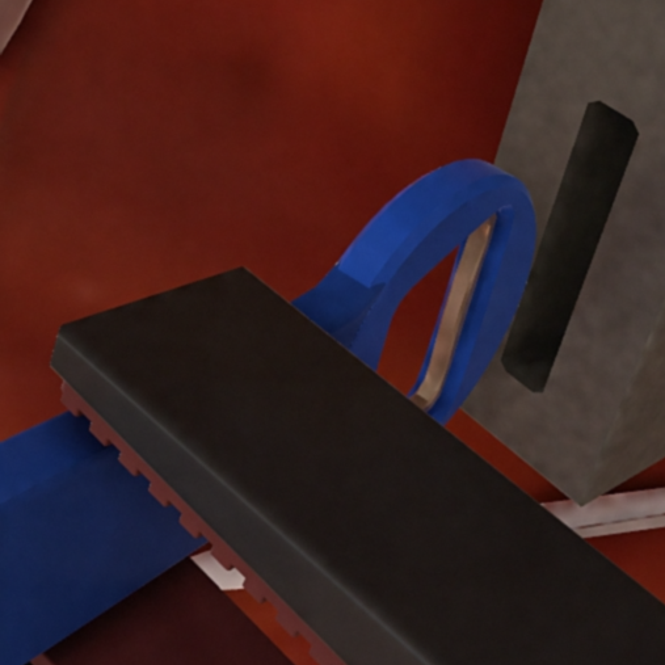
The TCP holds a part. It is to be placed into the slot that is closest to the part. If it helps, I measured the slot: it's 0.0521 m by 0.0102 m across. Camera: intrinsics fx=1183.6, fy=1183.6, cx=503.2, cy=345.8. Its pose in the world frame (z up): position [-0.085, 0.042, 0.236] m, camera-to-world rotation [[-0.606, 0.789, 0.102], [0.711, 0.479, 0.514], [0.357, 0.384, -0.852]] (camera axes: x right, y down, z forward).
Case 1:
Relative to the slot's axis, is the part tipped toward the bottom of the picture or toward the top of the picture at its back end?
Down
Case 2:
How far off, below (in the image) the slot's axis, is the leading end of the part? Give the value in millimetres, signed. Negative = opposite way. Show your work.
Leading end at [509, 276], slot at [564, 256]
Gap along the axis ≈ 13.8 mm
Pushed straight in, it lands at [564, 257]
Its miss has a component of 1.7 px toward the bottom of the picture
Scale that way ≈ 6.19 px/mm
Offset = 1.7 / 6.19 = 0.3 mm
Answer: 0.3
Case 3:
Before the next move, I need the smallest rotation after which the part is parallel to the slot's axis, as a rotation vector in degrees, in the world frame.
[8, 5, -2]
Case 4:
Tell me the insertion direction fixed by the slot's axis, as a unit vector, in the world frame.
[-0.53, 0.70, -0.47]
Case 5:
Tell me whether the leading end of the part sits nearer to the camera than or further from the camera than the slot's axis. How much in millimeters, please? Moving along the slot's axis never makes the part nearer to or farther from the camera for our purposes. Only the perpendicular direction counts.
0.0 mm
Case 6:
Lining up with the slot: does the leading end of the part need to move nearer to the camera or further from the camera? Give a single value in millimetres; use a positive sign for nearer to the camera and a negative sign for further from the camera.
0.0
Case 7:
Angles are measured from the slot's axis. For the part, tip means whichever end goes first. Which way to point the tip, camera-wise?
Toward the camera.
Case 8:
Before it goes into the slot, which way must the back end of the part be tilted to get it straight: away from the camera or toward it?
The back end must be tilted 7° away from the camera.
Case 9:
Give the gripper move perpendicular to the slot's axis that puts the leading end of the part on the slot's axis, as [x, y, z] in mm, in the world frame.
[-0.1, -0.2, -0.1]
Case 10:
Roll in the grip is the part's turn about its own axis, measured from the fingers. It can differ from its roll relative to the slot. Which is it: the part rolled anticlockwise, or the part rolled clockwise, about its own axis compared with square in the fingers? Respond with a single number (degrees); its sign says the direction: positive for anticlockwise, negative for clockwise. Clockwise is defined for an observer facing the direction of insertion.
8
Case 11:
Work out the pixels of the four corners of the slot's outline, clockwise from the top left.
[590, 95], [641, 126], [540, 398], [498, 365]
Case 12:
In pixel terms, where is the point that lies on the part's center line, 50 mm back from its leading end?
[294, 398]
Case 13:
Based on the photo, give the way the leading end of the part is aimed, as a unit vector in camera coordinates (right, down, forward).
[0.52, -0.34, 0.78]
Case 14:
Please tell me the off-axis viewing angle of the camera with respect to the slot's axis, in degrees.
40 degrees
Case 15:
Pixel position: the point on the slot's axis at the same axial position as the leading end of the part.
[508, 275]
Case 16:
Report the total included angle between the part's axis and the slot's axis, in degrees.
10 degrees
